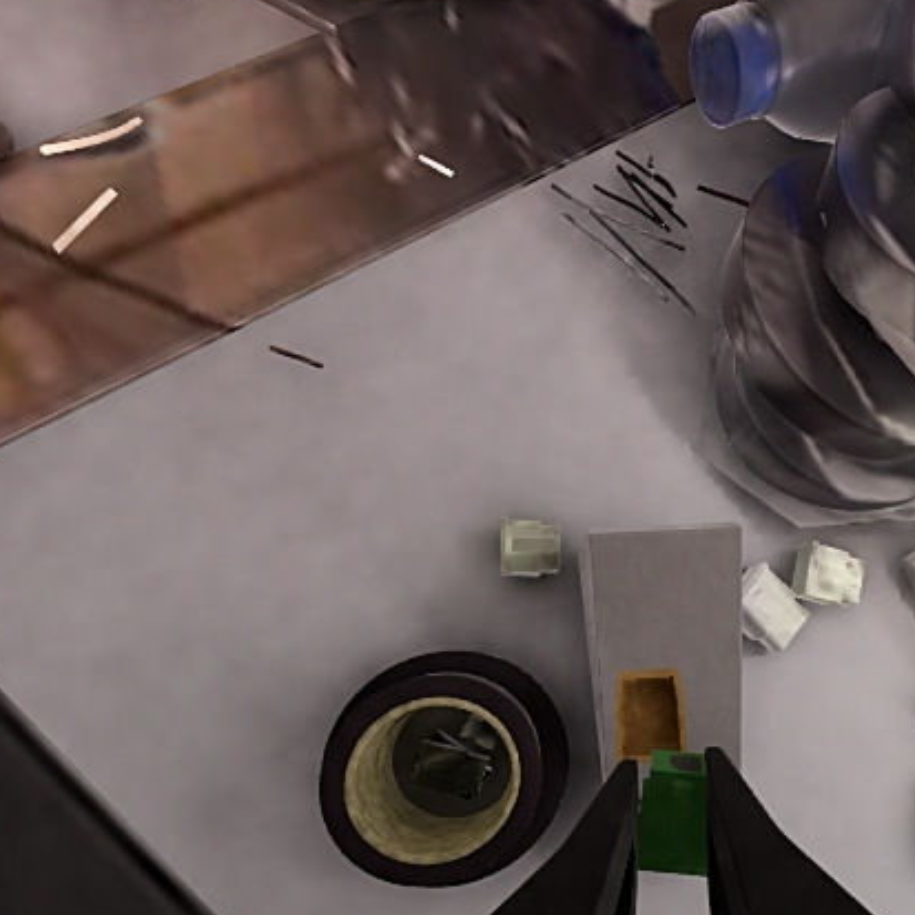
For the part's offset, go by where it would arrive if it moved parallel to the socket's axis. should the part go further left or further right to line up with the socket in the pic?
further left
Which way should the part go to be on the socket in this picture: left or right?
left
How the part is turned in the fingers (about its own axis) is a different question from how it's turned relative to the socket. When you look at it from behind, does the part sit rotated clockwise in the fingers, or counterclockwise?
clockwise
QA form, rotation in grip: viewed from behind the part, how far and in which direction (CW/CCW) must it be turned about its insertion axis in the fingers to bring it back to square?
8° CCW
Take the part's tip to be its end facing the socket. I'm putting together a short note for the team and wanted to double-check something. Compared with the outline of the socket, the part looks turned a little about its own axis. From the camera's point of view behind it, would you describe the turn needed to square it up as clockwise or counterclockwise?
Counterclockwise
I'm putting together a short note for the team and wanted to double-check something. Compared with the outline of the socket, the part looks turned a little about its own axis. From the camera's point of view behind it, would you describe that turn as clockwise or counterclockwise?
Clockwise
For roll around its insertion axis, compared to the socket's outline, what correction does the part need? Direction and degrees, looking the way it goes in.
Counterclockwise 9°
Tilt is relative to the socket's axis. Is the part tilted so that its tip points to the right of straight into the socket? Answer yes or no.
yes
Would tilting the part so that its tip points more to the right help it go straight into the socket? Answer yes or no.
no
